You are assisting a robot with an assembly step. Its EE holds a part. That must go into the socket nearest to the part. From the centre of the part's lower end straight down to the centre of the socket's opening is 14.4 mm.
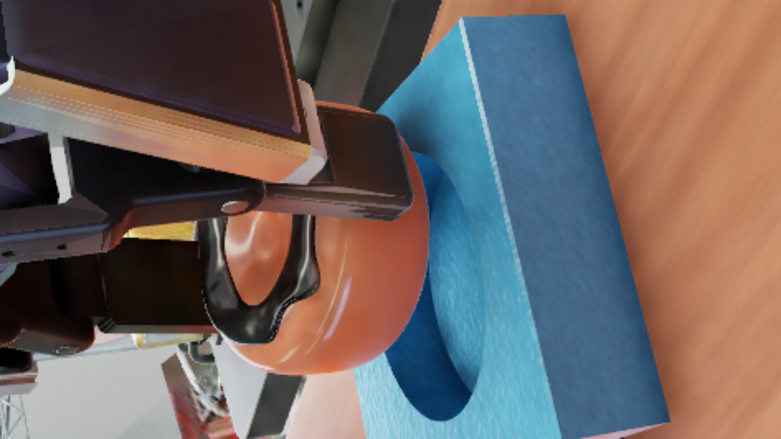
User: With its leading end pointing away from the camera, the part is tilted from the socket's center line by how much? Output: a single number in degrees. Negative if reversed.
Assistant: +17
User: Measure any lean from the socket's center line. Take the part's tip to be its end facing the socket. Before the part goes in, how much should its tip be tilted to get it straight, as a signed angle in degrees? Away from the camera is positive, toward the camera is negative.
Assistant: -17°
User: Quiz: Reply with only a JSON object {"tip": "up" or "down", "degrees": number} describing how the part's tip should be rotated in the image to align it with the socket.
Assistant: {"tip": "up", "degrees": 6}
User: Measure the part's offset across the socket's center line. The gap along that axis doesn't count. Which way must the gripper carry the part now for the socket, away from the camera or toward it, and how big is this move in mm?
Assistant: Toward the camera, 4.6 mm.
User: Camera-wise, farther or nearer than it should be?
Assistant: Farther
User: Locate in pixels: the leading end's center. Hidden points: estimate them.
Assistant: (349, 238)
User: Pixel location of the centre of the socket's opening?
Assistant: (421, 286)
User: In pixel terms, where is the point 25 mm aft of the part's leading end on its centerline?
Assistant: (256, 234)
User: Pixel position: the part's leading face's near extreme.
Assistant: (434, 230)
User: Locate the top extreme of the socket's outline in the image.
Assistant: (406, 152)
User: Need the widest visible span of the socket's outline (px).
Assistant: 270 px
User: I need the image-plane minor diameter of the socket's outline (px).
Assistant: 111 px
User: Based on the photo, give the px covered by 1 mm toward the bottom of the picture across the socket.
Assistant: 4.4
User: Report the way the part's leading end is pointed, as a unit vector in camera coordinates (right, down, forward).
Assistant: [0.77, 0.05, 0.64]
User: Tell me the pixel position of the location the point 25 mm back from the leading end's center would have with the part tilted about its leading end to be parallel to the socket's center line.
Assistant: (243, 248)
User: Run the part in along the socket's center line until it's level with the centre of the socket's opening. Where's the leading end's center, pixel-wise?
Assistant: (407, 232)
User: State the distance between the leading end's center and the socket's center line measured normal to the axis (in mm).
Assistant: 13.6 mm
